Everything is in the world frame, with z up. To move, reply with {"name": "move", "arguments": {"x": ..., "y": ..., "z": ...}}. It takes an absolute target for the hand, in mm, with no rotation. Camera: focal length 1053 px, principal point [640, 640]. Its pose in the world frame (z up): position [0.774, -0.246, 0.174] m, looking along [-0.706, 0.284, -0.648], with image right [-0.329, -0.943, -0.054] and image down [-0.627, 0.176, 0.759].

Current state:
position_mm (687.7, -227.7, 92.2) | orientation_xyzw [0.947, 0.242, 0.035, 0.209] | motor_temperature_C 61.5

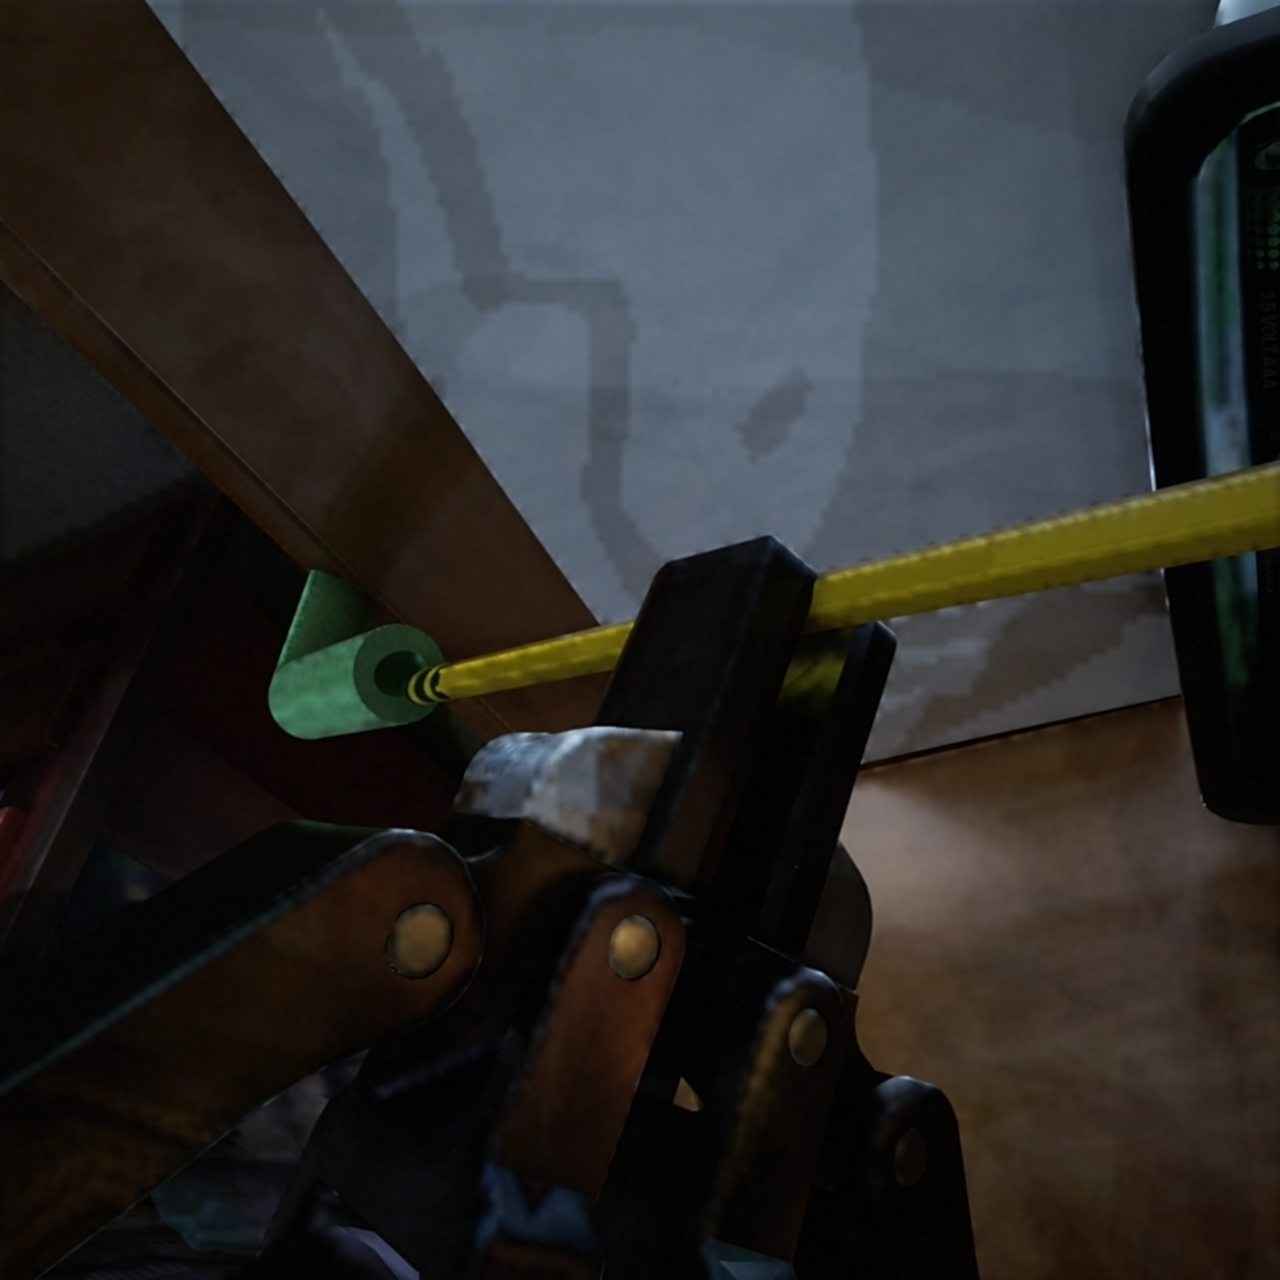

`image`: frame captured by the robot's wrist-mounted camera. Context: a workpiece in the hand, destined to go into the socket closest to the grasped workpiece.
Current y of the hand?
-227.7

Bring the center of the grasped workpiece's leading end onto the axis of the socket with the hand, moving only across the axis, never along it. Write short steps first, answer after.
Now at (687.7, -227.7, 92.2)
Move by (2.6, 0.2, -2.6)
x: 687.7 + 2.6 = 690.3
y: -227.7 + 0.2 = -227.5
z: 92.2 - 2.6 = 89.6
Final answer: {"name": "move", "arguments": {"x": 690.3, "y": -227.5, "z": 89.6}}
